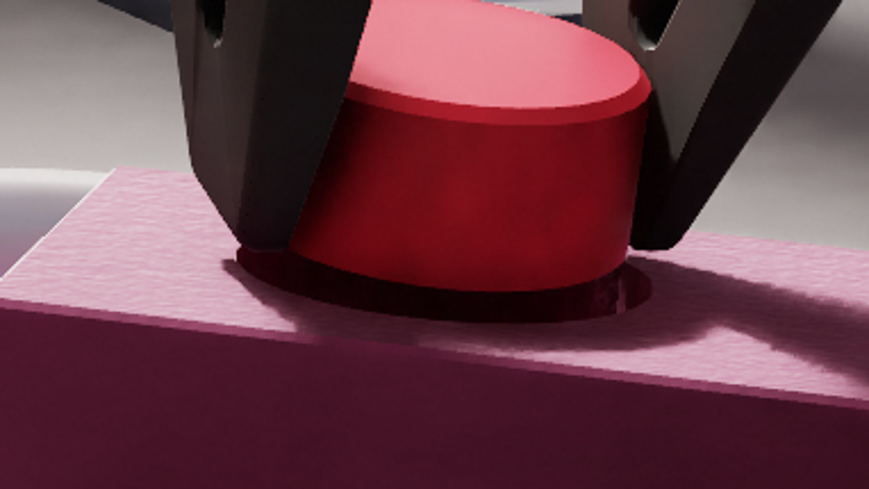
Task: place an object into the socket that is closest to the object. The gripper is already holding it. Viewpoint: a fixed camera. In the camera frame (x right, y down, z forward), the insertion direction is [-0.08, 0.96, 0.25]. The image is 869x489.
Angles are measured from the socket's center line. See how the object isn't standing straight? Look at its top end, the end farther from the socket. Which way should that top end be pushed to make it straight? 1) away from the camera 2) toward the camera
1
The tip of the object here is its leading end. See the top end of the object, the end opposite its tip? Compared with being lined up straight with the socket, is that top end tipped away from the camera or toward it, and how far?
Toward the camera, 5 degrees.
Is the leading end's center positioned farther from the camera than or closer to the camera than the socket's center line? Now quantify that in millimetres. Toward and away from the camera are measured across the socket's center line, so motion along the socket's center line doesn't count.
1.3 mm farther
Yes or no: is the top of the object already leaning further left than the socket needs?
no
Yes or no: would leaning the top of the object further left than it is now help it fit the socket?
yes
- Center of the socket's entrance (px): (445, 270)
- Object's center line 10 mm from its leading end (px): (449, 99)
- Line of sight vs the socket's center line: 77°
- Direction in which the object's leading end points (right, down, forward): [-0.13, 0.93, 0.34]
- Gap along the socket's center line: 3.3 mm
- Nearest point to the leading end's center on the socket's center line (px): (448, 228)
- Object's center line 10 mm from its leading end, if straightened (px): (444, 95)
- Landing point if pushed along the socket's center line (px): (429, 264)
